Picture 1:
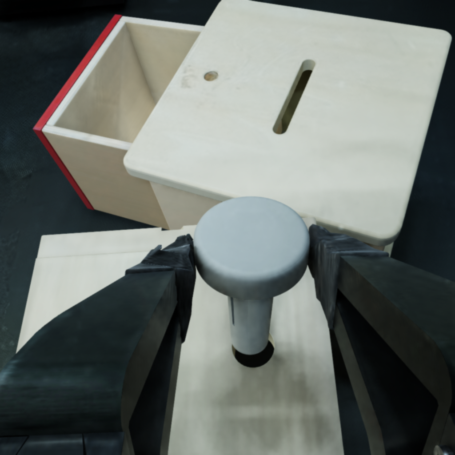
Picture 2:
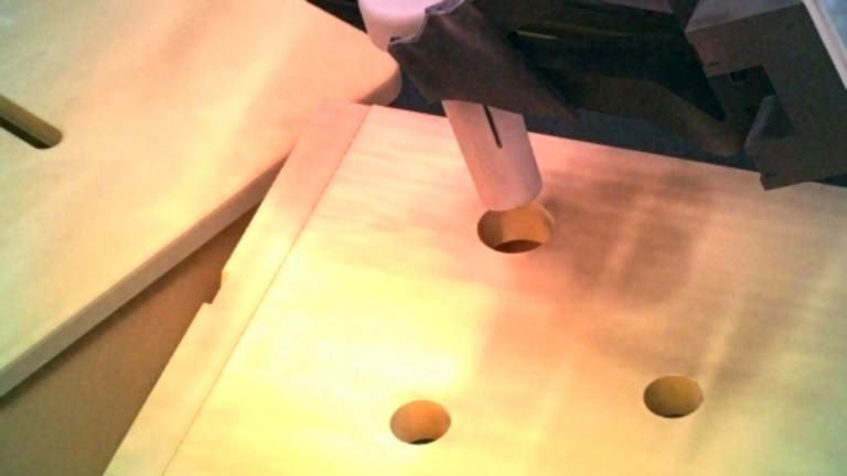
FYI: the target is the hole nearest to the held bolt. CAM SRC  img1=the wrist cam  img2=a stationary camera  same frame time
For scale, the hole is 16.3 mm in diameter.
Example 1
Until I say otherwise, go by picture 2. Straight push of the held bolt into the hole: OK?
Not yet. Tilt the held bolt's tail end 11.3° to the right and 10.8° nearer to the camera, pivoting on its lower end. Then guide it straight in.
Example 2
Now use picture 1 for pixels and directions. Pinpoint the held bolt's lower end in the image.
(249, 338)
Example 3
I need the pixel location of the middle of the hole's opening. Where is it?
(253, 346)
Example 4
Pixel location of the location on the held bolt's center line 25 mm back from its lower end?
(250, 297)
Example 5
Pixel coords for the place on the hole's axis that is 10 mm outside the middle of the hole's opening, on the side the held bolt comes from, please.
(251, 338)
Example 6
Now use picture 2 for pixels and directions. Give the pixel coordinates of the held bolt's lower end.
(512, 193)
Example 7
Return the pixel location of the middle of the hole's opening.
(515, 226)
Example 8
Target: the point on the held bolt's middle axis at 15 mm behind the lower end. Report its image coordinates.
(491, 135)
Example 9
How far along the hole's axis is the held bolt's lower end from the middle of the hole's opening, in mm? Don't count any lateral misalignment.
10.3 mm
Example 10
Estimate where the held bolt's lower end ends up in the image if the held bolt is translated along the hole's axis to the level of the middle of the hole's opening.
(515, 228)
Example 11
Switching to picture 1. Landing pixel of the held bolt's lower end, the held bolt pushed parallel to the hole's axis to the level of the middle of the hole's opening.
(251, 346)
